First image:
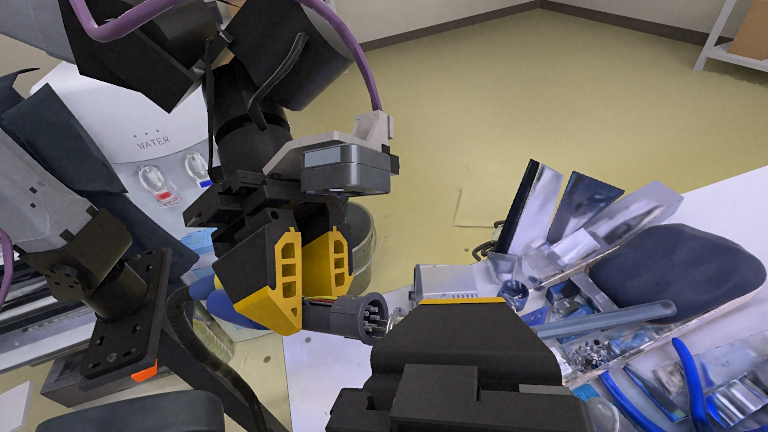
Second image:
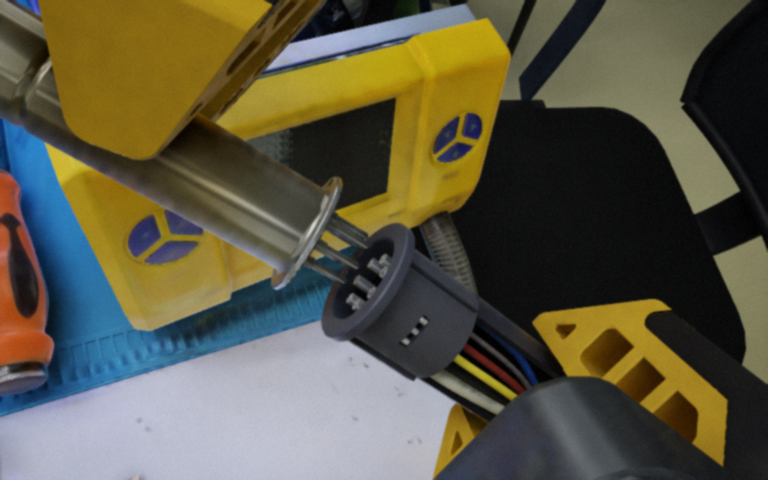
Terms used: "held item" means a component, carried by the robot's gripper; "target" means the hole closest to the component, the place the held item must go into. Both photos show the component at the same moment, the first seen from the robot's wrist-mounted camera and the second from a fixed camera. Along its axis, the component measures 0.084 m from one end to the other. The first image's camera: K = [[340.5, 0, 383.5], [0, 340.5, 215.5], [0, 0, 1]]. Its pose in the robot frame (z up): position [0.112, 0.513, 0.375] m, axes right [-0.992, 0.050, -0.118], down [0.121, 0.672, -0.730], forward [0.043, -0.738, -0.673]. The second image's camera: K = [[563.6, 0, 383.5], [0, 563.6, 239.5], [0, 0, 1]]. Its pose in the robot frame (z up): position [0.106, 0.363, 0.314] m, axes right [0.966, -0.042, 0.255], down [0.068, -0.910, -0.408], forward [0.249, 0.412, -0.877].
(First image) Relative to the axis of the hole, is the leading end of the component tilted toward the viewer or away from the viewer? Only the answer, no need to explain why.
Toward

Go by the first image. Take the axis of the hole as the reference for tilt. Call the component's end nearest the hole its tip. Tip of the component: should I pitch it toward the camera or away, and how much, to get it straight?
Away, 6°

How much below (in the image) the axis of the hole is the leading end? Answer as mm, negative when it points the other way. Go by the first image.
6.6
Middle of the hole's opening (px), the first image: x=374, y=318
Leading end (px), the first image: x=377, y=330
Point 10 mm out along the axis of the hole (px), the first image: x=389, y=320
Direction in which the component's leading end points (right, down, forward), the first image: [-0.88, 0.05, 0.47]
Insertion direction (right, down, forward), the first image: [-0.83, 0.08, 0.55]
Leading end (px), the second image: x=354, y=260
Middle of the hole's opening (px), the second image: x=361, y=277
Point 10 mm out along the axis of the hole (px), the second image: x=326, y=252
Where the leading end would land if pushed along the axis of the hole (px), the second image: x=359, y=263
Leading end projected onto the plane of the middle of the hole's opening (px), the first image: x=374, y=330

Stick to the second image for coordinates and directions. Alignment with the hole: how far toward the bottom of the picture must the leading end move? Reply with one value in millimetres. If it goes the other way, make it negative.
2.2

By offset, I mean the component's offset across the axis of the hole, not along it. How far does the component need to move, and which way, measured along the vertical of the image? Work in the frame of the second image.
2.2 mm toward the bottom

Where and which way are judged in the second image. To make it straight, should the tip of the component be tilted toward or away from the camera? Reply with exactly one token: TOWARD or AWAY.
AWAY

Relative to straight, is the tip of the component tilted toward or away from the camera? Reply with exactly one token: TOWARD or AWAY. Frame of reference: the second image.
TOWARD
